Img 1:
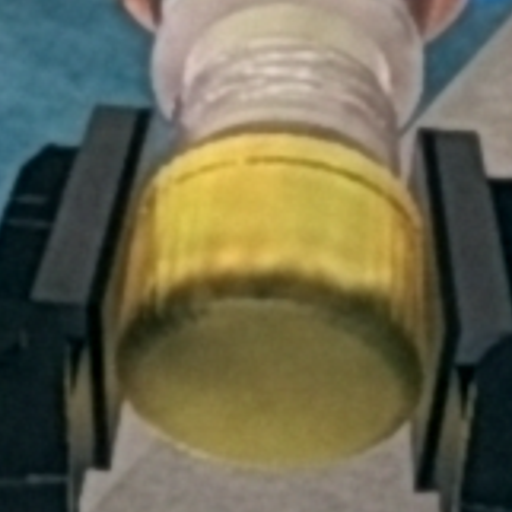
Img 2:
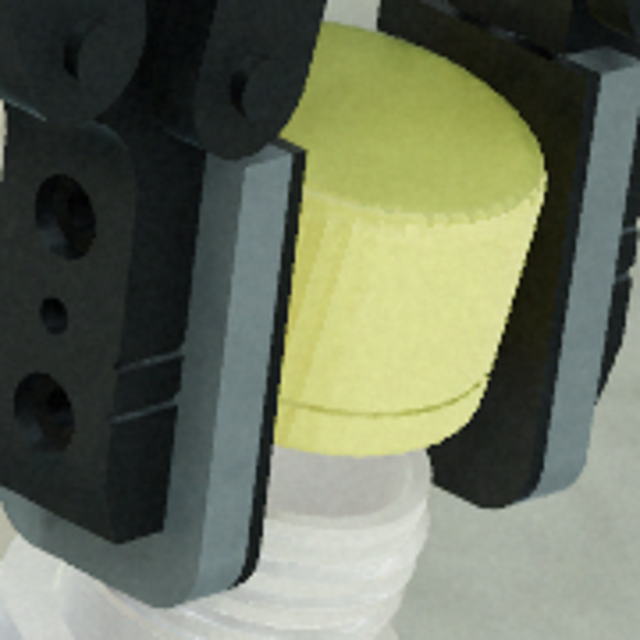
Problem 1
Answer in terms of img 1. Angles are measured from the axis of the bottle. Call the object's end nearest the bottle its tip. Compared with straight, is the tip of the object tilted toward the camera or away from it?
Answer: The tip is tilted 2° away from the camera.
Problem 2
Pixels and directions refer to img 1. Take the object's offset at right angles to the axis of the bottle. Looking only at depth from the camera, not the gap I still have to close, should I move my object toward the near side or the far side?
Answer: Toward the far side.
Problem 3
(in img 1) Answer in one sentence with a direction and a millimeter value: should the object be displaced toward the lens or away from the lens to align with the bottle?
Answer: It should be displaced 2.0 mm away from the lens.
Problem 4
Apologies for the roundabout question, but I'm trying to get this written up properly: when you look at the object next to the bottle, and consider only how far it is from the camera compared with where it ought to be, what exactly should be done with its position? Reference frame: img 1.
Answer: Move it farther from the camera
